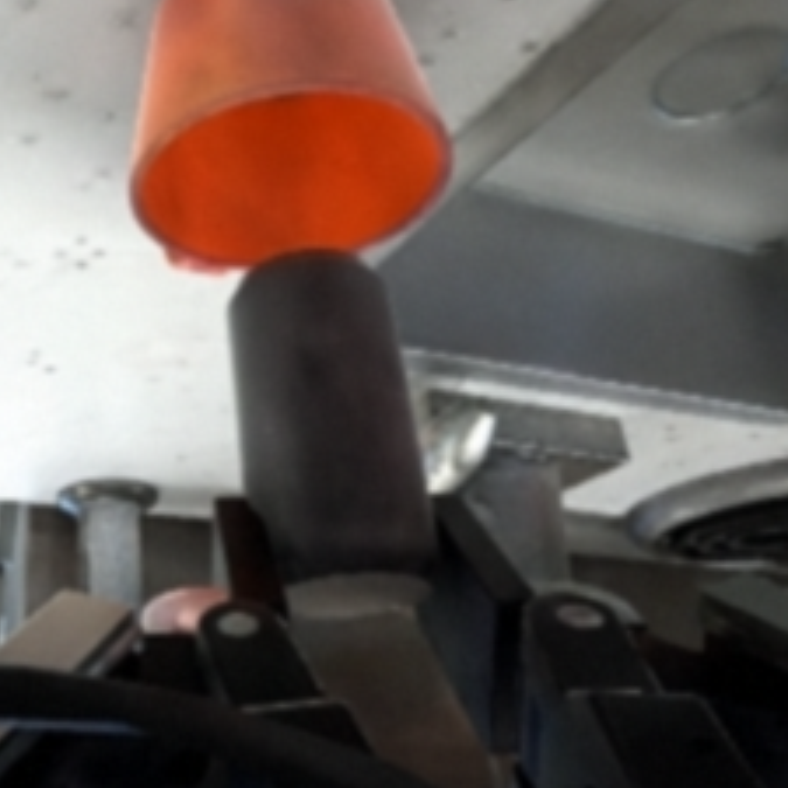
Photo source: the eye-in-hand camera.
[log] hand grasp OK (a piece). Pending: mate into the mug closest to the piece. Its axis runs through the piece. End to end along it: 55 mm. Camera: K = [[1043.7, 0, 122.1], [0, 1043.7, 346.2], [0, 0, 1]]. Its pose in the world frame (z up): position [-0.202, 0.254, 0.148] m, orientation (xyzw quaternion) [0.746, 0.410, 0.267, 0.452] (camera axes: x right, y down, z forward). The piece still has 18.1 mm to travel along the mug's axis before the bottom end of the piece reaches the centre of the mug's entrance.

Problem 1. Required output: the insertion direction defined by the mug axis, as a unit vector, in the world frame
[0.00, 0.00, -1.00]

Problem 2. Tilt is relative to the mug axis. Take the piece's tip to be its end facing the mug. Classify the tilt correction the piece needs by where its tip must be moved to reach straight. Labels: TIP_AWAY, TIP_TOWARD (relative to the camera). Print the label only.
TIP_TOWARD

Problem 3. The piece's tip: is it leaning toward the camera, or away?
away

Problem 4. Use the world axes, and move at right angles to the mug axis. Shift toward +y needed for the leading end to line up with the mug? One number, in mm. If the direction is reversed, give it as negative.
0.5

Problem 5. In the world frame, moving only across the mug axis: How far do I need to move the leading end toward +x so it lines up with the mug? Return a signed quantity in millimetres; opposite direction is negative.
-3.4

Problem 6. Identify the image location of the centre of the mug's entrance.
(288, 191)

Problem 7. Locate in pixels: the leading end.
(304, 287)

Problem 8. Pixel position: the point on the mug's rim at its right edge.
(441, 169)

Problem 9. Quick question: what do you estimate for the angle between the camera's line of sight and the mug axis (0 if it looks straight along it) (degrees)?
55.7 degrees

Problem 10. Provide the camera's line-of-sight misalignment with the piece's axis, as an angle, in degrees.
57.8 degrees

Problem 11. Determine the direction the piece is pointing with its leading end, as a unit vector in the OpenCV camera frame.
[-0.03, -0.87, 0.50]

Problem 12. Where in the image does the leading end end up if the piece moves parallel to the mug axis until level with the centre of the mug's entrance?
(293, 201)
